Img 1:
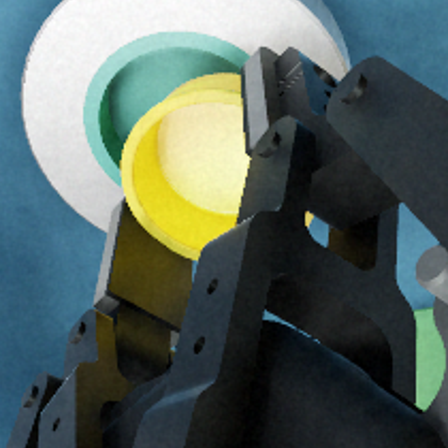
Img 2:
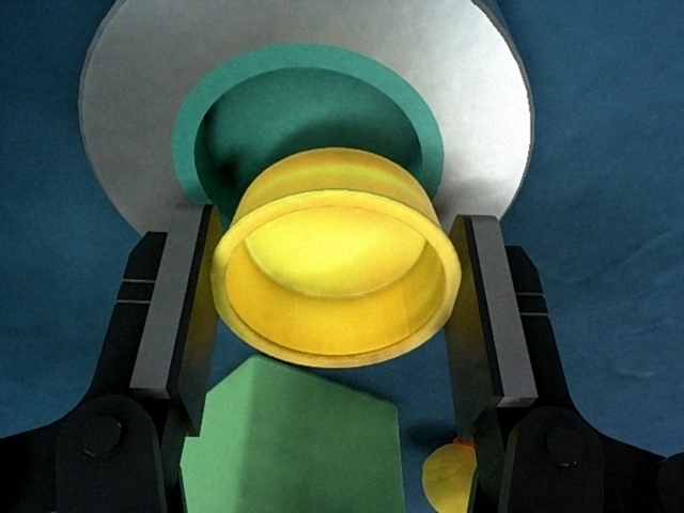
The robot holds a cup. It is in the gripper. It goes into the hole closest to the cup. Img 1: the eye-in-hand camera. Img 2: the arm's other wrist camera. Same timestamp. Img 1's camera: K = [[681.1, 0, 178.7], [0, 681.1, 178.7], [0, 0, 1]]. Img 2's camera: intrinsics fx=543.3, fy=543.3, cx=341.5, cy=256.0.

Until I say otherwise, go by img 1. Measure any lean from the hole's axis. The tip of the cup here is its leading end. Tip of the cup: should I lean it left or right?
Left.

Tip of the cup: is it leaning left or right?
Right.

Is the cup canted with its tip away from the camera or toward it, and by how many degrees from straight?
Tip away from the camera, 3°

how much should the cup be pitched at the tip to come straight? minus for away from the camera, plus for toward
+3°

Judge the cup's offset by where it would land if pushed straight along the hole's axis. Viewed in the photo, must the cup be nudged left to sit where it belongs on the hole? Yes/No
Yes
